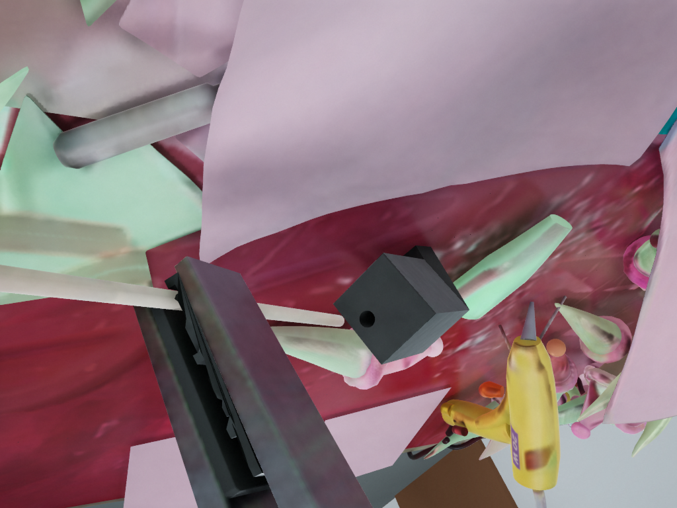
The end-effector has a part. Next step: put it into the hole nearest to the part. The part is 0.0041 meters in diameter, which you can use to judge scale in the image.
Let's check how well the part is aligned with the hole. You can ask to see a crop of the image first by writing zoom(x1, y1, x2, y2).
zoom(290, 270, 390, 370)
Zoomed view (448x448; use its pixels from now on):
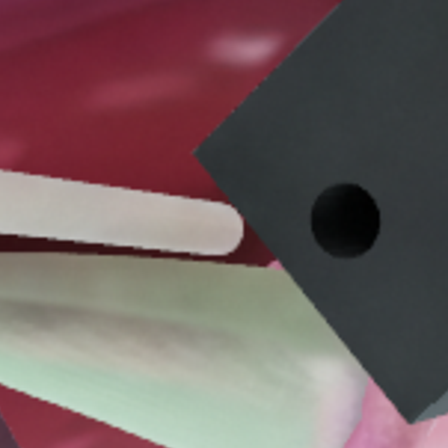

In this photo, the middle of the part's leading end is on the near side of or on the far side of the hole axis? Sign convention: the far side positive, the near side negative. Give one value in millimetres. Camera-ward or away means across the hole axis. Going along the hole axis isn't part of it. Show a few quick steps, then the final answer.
Leading end at (221, 229), hole at (345, 220)
Gap along the axis ≈ 20.2 mm
Pushed straight in, it lands at (324, 219)
Its miss has a component of 20.1 px to the far side
Scale that way ≈ 10.38 px/mm
Offset = 20.1 / 10.38 = 1.9 mm
Answer: 1.9

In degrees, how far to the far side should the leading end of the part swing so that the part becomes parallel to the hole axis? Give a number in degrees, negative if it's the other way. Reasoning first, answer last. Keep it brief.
If it were straight, the part would be seen about 27° from end-on
It's seen about 24° from end-on
Its back end leans 27 - 24 = 3° to the near side, so its leading end points to the far side
Answer: -3

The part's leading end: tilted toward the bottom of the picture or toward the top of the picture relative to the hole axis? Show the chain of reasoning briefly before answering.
Leading end at (221, 229)
30 mm back along its center line: (49, 207)
If it were straight, that would be at (29, 248)
The difference has a component of 38.0 px toward the top of the picture
At about 14.27 px/mm, that's 38.0 / 14.27 = 2.7 mm
Its back end leans asin(2.7 / 30) = 5° that way, so its leading end points toward the bottom of the picture
Answer: Down

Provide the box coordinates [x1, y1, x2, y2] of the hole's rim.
[311, 183, 379, 258]

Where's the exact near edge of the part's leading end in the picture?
(245, 227)

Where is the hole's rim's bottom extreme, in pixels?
(349, 259)

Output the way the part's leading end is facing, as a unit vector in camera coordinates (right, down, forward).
[0.41, 0.16, 0.90]

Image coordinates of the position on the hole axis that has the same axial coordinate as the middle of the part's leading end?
(243, 231)
